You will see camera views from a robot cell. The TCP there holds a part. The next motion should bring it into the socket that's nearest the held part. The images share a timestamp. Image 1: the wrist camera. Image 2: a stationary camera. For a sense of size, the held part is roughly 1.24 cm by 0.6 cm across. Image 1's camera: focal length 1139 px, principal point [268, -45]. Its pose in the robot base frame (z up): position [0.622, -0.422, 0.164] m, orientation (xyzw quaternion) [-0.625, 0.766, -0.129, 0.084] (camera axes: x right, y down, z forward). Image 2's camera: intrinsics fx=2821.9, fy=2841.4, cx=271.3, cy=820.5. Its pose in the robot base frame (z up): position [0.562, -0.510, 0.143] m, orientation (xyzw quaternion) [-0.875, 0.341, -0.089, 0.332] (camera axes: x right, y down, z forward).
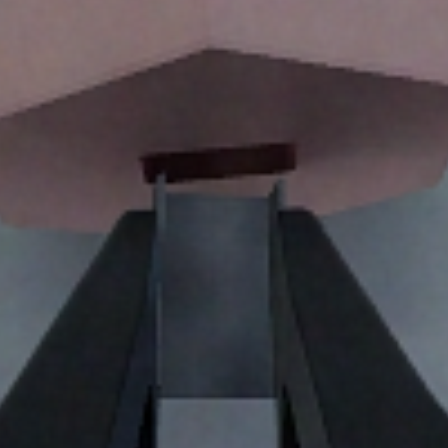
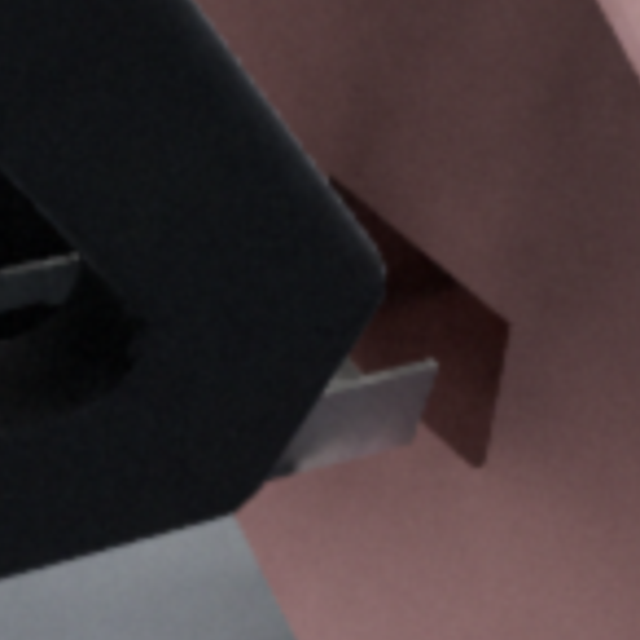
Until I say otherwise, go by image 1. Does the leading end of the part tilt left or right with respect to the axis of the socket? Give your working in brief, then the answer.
Leading end at [217, 186]
10 mm back along its center line: [218, 288]
If it were straight, that would be at [224, 288]
The difference has a component of 6.7 px left
At about 10.55 px/mm, that's 6.7 / 10.55 = 0.6 mm
Its back end leans asin(0.6 / 10) = 3° that way, so its leading end points right
So: Right
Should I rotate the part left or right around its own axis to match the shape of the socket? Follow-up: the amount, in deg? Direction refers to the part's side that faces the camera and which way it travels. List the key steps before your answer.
Across its leading end, its midline runs from [154, 184] to [278, 188]
Matched to the socket, that would run from [154, 188] to [279, 184]
So it's rolled about 11° right
So: 11° left
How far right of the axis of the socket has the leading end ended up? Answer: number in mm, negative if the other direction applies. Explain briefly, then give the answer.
Leading end at [217, 186], socket at [220, 164]
Gap along the axis ≈ 2.4 mm
Pushed straight in, it lands at [215, 163]
Its miss has a component of 4.8 px left
Scale that way ≈ 9.97 px/mm
Offset = 4.8 / 9.97 = 0.5 mm
So: -0.5
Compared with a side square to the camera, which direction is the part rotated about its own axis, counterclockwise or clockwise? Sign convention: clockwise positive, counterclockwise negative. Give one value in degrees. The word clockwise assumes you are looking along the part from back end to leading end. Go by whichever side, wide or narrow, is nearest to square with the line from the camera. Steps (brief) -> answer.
Across its leading end, its midline runs from [154, 184] to [278, 188]
Square to the camera, that would run from [154, 187] to [279, 185]
So it's rolled about 10° clockwise
So: 10
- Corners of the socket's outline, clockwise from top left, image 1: [138, 155], [298, 141], [295, 171], [146, 185]
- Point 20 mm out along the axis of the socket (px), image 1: [236, 371]
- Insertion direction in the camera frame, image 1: [-0.10, -0.87, 0.49]
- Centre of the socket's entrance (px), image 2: [404, 323]
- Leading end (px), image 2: [362, 325]
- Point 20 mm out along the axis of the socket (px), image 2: [75, 425]
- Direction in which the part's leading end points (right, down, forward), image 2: [0.85, -0.27, 0.45]
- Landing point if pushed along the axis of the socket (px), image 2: [399, 314]
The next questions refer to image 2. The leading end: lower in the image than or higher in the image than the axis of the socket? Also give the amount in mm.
0.5 mm higher
